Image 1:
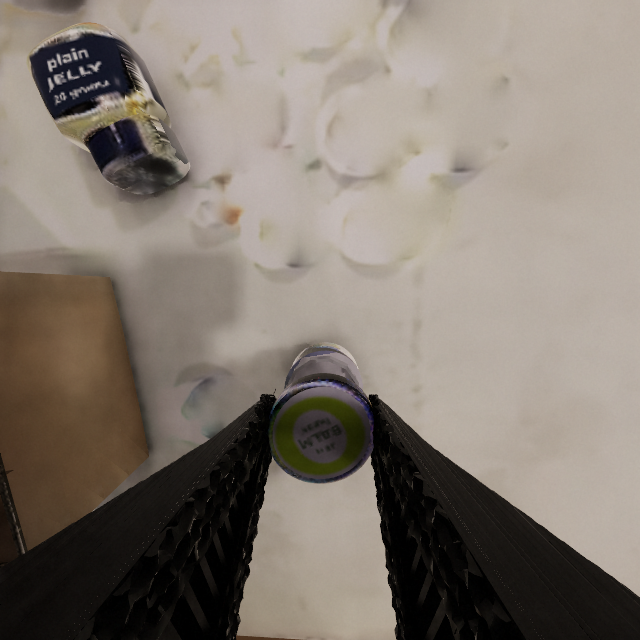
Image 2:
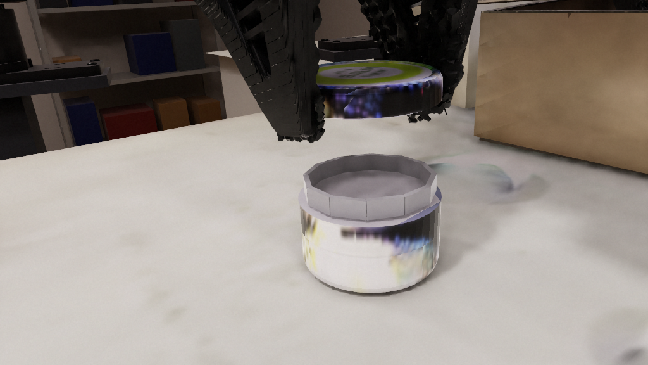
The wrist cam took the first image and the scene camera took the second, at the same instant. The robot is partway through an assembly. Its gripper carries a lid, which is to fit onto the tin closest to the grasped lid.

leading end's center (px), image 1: [321, 423]
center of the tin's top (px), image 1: [322, 394]
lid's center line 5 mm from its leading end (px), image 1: [320, 431]
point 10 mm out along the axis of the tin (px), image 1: [322, 405]
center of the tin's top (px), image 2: [368, 173]
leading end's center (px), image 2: [361, 99]
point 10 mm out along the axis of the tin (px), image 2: [367, 137]
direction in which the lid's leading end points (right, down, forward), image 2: [0.05, 0.92, 0.38]
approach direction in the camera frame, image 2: [0.06, 0.93, 0.37]
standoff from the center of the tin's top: 19.7 mm
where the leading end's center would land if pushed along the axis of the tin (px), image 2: [363, 171]
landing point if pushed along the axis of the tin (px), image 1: [322, 399]
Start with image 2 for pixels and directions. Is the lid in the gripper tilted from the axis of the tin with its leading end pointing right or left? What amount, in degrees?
left, 1 degree
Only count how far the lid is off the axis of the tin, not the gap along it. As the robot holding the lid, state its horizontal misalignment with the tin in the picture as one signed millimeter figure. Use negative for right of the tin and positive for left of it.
+1.4 mm
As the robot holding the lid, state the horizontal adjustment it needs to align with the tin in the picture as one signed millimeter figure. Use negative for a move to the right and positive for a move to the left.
-1.4 mm
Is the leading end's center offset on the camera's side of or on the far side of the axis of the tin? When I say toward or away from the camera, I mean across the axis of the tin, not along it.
far side
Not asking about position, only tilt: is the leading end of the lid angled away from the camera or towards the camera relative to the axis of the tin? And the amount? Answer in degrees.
away, 1 degree
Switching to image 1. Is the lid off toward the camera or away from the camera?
away from the camera
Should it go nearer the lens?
Yes
